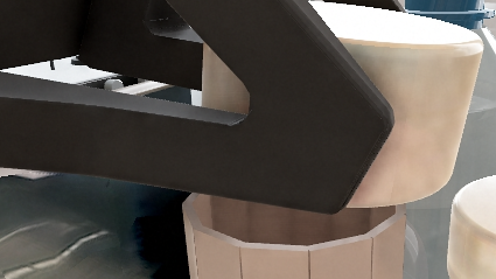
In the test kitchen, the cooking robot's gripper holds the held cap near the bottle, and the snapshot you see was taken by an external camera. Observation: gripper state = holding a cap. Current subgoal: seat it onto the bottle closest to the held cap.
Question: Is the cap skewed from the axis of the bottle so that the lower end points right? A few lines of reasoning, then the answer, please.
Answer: Lower end at x=325, y=155
20 mm back along its center line: x=342, y=28
If it were straight, that would be at x=324, y=26
The difference has a component of 17.5 px right
At about 6.82 px/mm, that's 17.5 / 6.82 = 2.6 mm
Its rear end leans asin(2.6 / 20) = 7° that way, so its lower end points left
Final answer: no
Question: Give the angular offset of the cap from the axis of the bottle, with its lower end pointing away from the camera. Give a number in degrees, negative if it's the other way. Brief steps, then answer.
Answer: Lower end at x=325, y=155
20 mm back along its center line: x=342, y=28
If it were straight, that would be at x=324, y=26
The difference has a component of 0.6 px toward the camera
At about 0.8 px/mm, that's 0.6 / 0.8 = 0.7 mm
Its rear end leans asin(0.7 / 20) = 2° that way, so its lower end points away from the camera
Final answer: 2
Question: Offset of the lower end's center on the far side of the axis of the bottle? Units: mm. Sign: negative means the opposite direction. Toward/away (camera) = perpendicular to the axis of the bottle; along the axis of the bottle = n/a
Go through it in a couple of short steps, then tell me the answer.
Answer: Lower end at x=325, y=155, bottle at x=295, y=197
Gap along the axis ≈ 4.6 mm
Pushed straight on, it lands at x=325, y=182
Its miss has a component of 14.5 px away from the camera
Scale that way ≈ 2.42 px/mm
Offset = 14.5 / 2.42 = 6.0 mm
Final answer: 6.0
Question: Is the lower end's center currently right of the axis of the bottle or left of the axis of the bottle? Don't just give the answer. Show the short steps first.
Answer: Lower end at x=325, y=155, bottle at x=295, y=197
Gap along the axis ≈ 4.6 mm
Pushed straight on, it lands at x=325, y=182
Its miss has a component of 30.4 px right
Scale that way ≈ 6.29 px/mm
Offset = 30.4 / 6.29 = 4.8 mm
Final answer: right
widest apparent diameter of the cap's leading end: 251 px
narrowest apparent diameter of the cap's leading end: 91 px
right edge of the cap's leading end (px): x=446, y=168
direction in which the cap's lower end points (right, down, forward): [-0.11, 0.91, 0.41]
